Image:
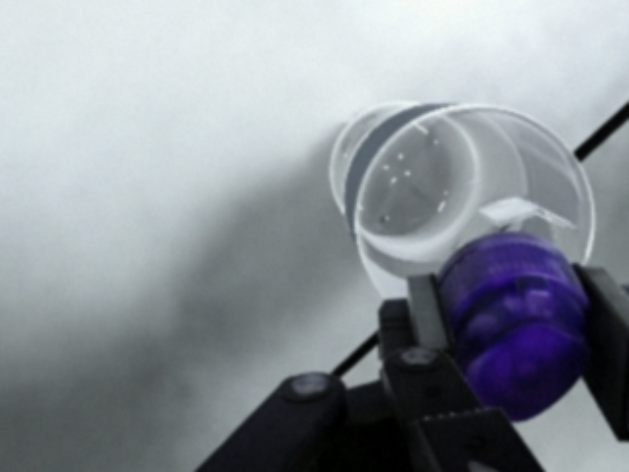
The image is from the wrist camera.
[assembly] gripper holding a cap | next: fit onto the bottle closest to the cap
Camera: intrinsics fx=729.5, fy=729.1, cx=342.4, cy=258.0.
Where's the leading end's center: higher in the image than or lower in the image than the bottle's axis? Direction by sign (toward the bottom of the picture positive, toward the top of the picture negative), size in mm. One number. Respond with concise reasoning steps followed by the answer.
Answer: Leading end at (502, 294), bottle at (532, 265)
Gap along the axis ≈ 7.0 mm
Pushed straight on, it lands at (494, 286)
Its miss has a component of 20.6 px toward the bottom of the picture
Scale that way ≈ 4.16 px/mm
Offset = 20.6 / 4.16 = 5.0 mm
Final answer: 5.0

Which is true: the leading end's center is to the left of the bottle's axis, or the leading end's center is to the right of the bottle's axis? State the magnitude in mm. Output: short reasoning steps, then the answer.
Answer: Leading end at (502, 294), bottle at (532, 265)
Gap along the axis ≈ 7.0 mm
Pushed straight on, it lands at (494, 286)
Its miss has a component of 37.3 px to the left
Scale that way ≈ 4.21 px/mm
Offset = 37.3 / 4.21 = 8.9 mm
Final answer: left, 8.9 mm

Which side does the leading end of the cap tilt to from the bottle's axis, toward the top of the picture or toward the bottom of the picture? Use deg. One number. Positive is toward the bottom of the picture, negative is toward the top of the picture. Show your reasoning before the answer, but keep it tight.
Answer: Leading end at (502, 294)
20 mm back along its center line: (521, 347)
If it were straight, that would be at (531, 321)
The difference has a component of 28.1 px toward the bottom of the picture
At about 4.79 px/mm, that's 28.1 / 4.79 = 5.9 mm
Its rear end leans asin(5.9 / 20) = 17° that way, so its leading end points toward the top of the picture
Final answer: -17

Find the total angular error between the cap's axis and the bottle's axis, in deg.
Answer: 18°
